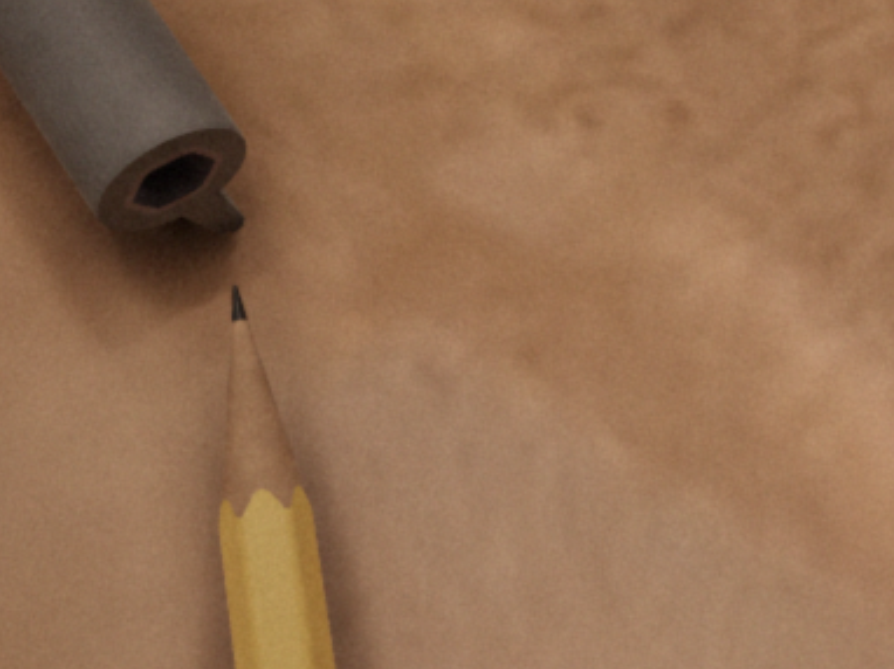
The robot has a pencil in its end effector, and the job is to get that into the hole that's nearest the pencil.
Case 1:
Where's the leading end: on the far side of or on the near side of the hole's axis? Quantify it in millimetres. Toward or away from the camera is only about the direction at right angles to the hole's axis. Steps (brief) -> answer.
Leading end at (234,285), hole at (174,180)
Gap along the axis ≈ 13.9 mm
Pushed straight in, it lands at (155,166)
Its miss has a component of 22.2 px to the near side
Scale that way ≈ 5.04 px/mm
Offset = 22.2 / 5.04 = 4.4 mm
Answer: Near side, 4.4 mm
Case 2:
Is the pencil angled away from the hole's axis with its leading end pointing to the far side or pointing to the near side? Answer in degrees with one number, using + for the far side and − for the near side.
1
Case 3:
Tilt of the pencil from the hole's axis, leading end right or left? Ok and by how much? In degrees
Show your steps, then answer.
Leading end at (234,285)
30 mm back along its center line: (281,633)
If it were straight, that would be at (423,568)
The difference has a component of 154.8 px left
At about 12.93 px/mm, that's 154.8 / 12.93 = 12.0 mm
Its rear end leans asin(12.0 / 30) = 24° that way, so its leading end points right
Answer: Right, 24°
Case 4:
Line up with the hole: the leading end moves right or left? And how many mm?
Right, 0.7 mm
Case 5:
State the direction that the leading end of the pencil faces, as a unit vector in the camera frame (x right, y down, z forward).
[-0.22, -0.92, 0.31]
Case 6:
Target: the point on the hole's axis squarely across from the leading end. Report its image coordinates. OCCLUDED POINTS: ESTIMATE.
(251,295)
